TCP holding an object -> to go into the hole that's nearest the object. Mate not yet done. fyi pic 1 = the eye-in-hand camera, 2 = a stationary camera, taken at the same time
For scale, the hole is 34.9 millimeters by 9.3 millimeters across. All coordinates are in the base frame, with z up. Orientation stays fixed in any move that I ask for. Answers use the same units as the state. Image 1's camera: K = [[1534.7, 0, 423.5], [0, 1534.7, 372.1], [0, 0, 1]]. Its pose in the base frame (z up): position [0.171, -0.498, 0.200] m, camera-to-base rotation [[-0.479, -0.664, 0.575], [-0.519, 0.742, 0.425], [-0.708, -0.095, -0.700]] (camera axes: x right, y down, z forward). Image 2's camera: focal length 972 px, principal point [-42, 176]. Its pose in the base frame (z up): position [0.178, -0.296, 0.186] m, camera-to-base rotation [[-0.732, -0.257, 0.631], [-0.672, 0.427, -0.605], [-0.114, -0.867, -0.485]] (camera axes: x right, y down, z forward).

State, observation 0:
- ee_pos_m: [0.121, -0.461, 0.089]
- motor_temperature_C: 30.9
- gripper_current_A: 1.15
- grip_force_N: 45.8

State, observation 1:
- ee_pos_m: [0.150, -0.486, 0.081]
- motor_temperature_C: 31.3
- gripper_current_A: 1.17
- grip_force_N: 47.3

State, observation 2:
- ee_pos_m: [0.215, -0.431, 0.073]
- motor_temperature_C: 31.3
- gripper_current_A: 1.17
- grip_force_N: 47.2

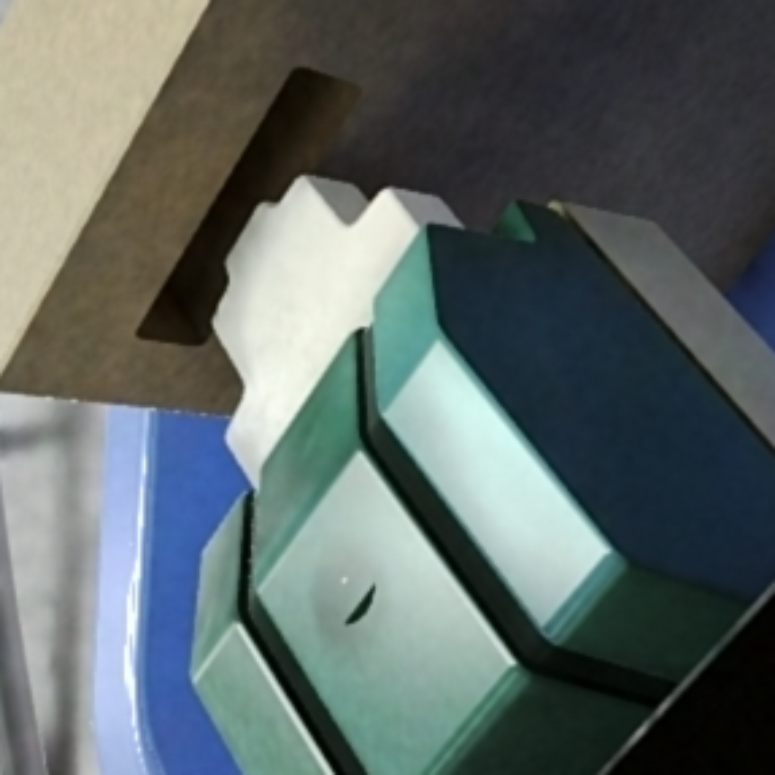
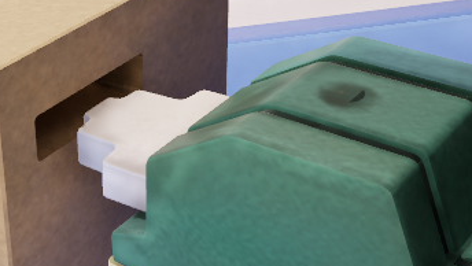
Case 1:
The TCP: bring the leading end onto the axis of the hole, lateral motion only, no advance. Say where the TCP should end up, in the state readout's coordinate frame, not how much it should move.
[0.215, -0.432, 0.076]

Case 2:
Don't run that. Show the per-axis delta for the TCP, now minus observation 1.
[0.065, 0.055, -0.008]
